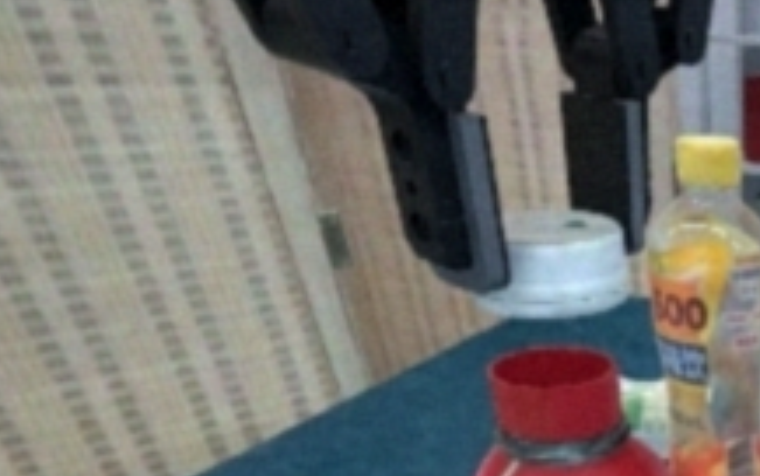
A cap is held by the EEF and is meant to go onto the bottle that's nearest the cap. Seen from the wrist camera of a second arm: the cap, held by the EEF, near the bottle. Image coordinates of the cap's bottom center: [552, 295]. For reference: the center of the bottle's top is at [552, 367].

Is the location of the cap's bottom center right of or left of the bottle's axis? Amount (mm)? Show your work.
Bottom at [552, 295], bottle at [552, 367]
Gap along the axis ≈ 17.8 mm
Pushed straight on, it lands at [561, 360]
Its miss has a component of 9.8 px right
Scale that way ≈ 3.73 px/mm
Offset = 9.8 / 3.73 = 2.6 mm
So: Right, 2.6 mm
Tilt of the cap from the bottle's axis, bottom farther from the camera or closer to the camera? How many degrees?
Farther, 1°
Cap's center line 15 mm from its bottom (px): [543, 235]
